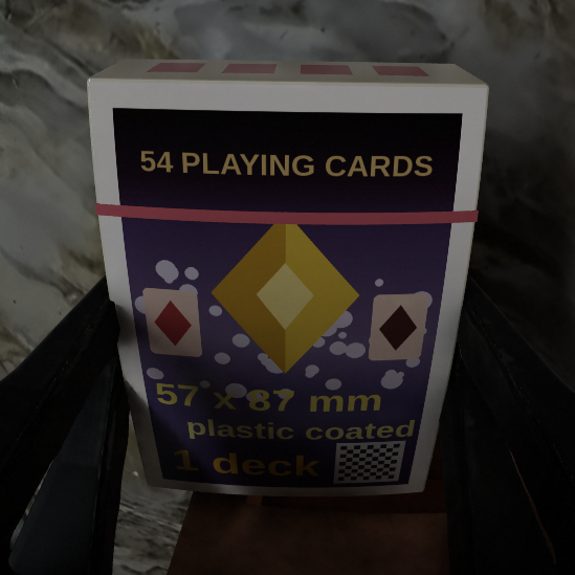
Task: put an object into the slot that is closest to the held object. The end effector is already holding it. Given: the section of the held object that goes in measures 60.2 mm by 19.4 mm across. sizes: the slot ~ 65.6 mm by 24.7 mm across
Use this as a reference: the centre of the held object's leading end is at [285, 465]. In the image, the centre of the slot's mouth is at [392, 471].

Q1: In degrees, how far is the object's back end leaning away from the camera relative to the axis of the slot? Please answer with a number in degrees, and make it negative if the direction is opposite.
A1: 5
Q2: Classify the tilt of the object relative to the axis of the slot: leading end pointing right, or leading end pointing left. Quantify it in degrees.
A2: Left, 1°
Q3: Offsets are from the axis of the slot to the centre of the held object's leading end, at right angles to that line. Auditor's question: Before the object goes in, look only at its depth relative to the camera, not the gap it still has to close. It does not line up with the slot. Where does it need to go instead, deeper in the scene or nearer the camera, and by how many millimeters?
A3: Deeper in the scene, 3 mm
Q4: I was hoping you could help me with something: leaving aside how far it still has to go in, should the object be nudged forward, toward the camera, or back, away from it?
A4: back
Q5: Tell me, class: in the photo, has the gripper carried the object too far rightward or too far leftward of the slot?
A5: It has carried it too far leftward.
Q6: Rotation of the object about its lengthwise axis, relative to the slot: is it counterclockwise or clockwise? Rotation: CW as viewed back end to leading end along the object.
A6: Counterclockwise
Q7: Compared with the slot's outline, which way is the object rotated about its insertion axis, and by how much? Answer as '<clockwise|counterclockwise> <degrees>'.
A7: counterclockwise 6
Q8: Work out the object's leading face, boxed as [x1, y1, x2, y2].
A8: [146, 428, 424, 492]
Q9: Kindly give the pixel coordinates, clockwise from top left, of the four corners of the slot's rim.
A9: [263, 425], [518, 429], [535, 506], [245, 503]
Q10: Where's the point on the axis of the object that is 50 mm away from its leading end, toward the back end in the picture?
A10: [286, 290]
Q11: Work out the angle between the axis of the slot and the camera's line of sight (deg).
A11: 35°
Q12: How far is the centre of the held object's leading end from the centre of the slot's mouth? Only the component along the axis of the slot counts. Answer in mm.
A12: 6 mm
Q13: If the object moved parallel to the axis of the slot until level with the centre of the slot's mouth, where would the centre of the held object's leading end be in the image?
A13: [286, 478]
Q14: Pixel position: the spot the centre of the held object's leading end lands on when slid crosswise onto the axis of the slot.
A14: [394, 459]
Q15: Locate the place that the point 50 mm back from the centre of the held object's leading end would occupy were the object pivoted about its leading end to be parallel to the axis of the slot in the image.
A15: [278, 304]
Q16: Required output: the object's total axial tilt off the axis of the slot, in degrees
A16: 5°
